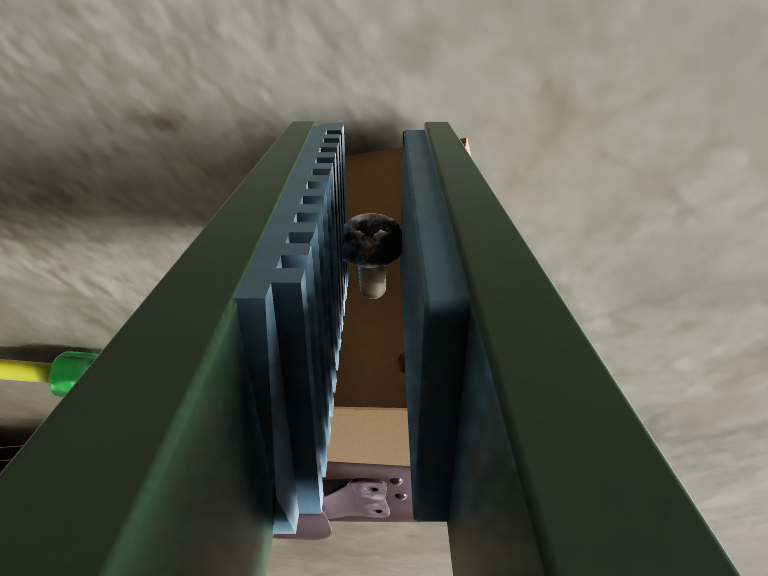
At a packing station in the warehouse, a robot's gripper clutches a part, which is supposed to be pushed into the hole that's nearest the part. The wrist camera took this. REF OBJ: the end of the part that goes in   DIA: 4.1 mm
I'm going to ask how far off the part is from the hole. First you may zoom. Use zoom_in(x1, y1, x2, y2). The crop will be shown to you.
zoom_in(220, 150, 500, 430)
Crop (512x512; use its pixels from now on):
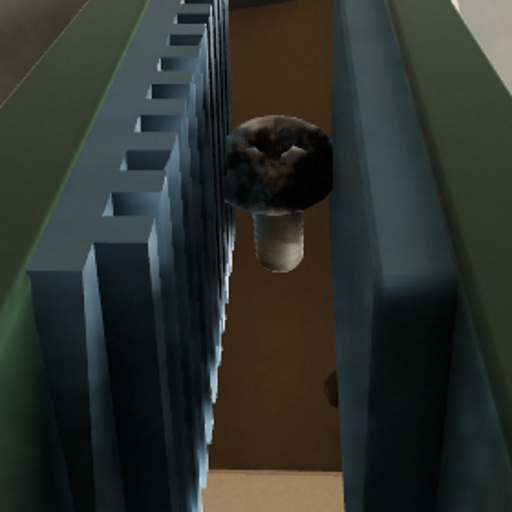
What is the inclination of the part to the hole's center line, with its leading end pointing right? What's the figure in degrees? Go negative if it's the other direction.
-15
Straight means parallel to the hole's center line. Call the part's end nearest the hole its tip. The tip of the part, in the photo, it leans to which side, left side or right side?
left
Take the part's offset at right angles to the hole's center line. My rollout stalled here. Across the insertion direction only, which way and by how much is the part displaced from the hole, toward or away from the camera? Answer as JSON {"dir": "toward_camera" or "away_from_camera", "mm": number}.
{"dir": "toward_camera", "mm": 2}
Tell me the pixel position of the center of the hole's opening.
[349, 386]
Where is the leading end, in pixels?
[279, 256]
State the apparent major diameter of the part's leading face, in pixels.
48 px
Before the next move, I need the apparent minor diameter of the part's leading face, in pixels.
36 px
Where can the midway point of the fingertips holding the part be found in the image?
[275, 100]
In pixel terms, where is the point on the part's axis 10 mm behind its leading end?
[275, 174]
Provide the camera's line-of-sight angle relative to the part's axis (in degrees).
41°
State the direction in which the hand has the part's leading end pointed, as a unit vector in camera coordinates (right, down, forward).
[0.02, 0.66, 0.75]
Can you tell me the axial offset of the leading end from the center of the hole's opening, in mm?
24 mm
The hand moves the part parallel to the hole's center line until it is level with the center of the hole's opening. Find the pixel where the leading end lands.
[349, 399]
